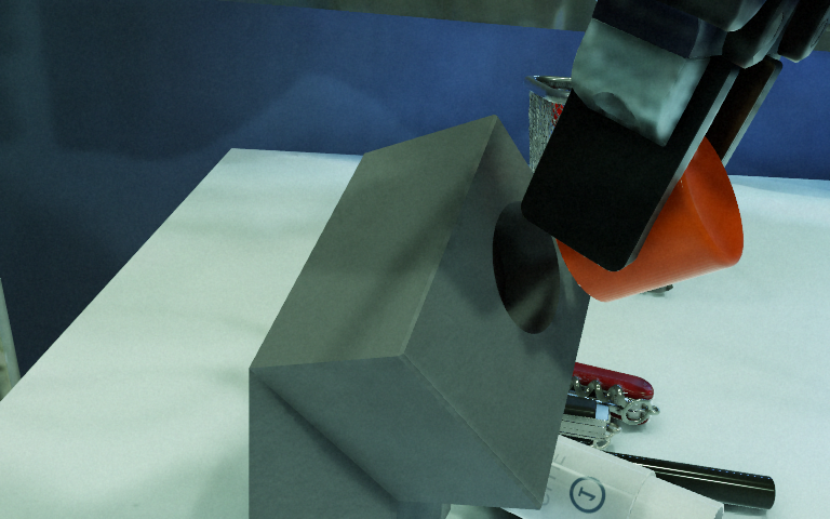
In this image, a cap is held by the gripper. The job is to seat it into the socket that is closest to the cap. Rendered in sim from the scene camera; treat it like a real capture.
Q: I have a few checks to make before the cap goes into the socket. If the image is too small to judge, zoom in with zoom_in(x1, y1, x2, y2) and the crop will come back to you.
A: zoom_in(420, 40, 810, 430)
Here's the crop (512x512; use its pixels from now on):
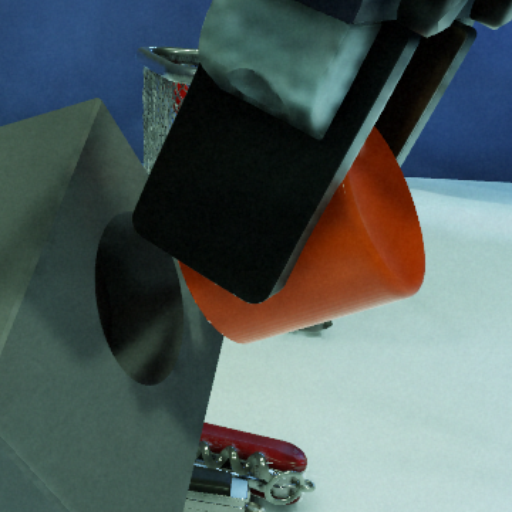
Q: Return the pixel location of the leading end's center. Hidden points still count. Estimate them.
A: (221, 256)
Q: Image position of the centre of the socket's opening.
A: (142, 297)
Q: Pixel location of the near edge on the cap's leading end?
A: (177, 263)
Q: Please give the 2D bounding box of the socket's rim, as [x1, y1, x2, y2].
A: [94, 211, 183, 385]
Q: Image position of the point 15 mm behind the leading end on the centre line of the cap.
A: (314, 225)
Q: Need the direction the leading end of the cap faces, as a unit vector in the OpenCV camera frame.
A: [-0.73, 0.28, 0.62]
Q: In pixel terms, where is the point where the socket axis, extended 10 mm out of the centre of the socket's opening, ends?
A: (199, 288)
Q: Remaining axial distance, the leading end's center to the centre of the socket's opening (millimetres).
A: 14.8 mm
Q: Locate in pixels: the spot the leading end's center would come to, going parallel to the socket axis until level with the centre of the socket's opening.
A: (134, 271)
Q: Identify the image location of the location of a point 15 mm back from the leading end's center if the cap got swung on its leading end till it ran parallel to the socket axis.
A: (319, 240)
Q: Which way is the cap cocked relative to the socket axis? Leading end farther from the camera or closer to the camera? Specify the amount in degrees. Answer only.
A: 2 degrees farther
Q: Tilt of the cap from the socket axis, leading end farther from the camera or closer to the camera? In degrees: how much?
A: 2 degrees farther
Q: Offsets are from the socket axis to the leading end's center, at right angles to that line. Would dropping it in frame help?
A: Yes
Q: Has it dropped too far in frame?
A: No
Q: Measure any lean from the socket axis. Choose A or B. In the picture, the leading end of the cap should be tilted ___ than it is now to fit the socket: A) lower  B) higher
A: B
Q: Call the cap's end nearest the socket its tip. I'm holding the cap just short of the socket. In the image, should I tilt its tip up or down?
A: Up
